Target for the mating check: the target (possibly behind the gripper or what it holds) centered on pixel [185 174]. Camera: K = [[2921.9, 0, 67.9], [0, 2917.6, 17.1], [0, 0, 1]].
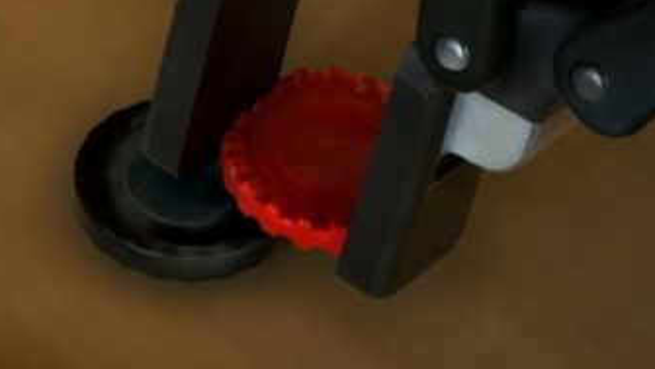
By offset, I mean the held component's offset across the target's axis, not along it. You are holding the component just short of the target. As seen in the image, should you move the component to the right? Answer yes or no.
No
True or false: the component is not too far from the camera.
True
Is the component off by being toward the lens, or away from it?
Toward the lens, 2.3 mm.
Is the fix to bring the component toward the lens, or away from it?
Away from the lens, 2.3 mm.
